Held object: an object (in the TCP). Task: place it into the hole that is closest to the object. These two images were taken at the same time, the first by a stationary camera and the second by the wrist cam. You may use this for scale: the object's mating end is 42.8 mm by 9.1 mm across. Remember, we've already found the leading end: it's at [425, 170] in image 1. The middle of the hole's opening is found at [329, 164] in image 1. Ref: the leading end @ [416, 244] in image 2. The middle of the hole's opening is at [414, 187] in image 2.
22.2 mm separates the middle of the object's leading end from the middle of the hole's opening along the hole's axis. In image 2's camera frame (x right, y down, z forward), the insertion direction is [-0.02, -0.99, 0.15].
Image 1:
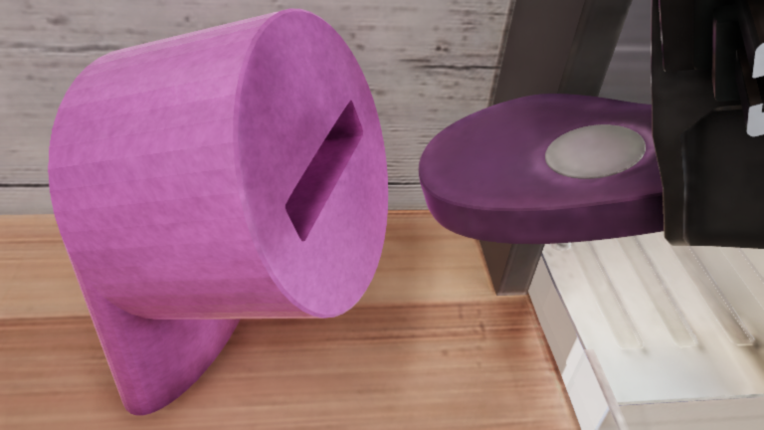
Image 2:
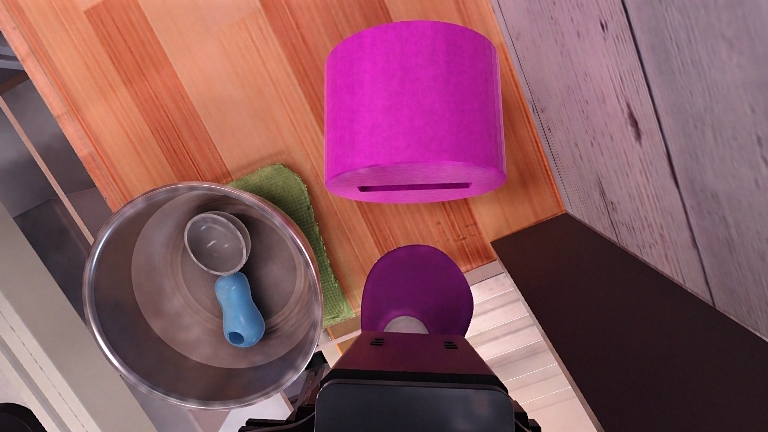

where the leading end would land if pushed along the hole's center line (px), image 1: [336, 179]
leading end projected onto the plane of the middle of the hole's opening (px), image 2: [414, 189]
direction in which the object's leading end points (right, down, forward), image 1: [-0.91, 0.05, 0.42]
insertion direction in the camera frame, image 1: [-0.91, 0.07, 0.40]
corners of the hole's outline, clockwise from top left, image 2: [356, 186], [473, 182], [469, 188], [360, 192]

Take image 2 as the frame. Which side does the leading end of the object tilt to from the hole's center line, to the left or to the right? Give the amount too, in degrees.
1.7° right
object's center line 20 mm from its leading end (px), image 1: [515, 162]
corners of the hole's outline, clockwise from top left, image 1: [351, 97], [364, 132], [302, 244], [283, 205]
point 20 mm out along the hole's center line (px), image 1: [410, 154]
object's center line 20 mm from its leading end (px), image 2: [416, 296]

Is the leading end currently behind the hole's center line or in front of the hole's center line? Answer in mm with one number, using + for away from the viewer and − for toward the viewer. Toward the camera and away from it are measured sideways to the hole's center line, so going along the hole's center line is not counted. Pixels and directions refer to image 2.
4.5

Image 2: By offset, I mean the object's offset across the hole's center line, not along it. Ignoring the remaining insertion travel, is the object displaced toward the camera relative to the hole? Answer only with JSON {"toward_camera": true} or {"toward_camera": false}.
{"toward_camera": false}
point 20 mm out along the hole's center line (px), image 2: [415, 238]
